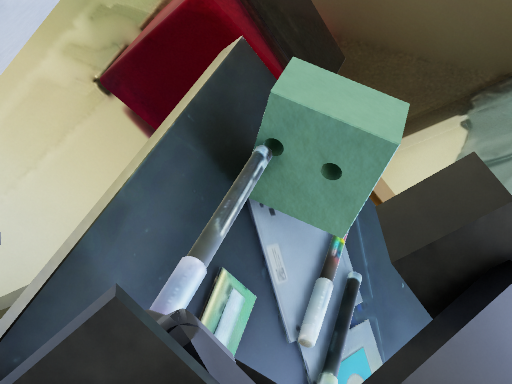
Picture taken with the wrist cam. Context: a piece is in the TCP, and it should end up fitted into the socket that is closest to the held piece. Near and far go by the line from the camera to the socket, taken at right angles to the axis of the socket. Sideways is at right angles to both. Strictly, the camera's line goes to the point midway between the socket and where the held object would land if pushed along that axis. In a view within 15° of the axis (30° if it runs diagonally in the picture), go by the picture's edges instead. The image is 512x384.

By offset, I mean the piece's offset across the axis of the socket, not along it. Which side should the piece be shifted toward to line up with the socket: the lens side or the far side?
the lens side
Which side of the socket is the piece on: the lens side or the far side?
the far side
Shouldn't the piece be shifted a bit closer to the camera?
Yes
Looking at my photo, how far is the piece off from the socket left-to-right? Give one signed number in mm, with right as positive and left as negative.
-3.4 mm
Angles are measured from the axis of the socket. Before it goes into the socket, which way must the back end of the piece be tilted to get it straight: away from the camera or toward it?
The back end must be tilted 3° away from the camera.
